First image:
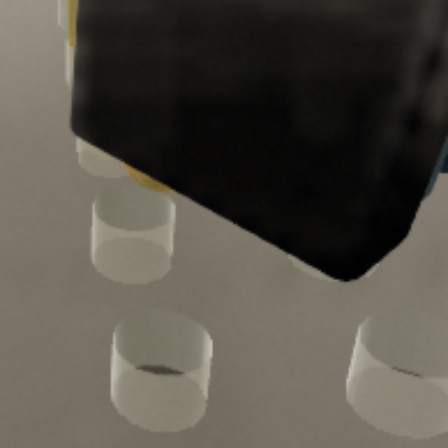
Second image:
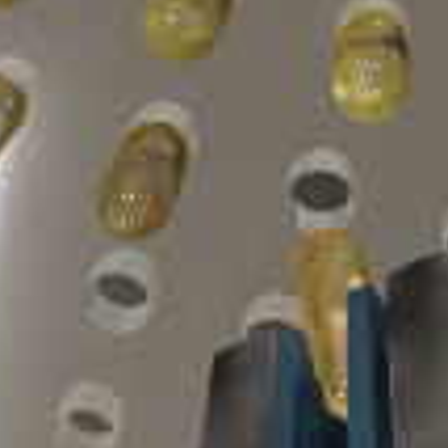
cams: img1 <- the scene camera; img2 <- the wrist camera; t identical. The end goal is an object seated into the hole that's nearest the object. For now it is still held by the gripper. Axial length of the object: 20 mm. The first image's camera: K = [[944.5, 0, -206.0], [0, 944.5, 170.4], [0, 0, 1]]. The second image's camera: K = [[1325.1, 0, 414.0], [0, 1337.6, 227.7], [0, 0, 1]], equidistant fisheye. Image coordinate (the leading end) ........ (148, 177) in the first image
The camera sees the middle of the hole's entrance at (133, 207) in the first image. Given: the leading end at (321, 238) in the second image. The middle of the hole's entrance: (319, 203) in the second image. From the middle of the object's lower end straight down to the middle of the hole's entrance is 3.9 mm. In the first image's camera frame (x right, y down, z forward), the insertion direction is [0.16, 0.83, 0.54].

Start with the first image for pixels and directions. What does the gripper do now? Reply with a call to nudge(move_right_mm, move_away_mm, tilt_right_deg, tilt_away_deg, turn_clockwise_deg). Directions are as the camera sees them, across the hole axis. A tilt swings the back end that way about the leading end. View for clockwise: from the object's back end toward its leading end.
nudge(-1.0, 1.4, -19, 14, 0)

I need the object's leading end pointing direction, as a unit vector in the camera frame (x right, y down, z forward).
[-0.09, 0.61, 0.79]

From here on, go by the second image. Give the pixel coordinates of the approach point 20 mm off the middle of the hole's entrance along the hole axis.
(309, 304)

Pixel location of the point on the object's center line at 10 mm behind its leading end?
(341, 324)

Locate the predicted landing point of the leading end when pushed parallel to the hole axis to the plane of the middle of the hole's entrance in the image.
(323, 220)

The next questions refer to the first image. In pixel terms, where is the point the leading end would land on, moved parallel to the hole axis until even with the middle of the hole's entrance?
(146, 218)
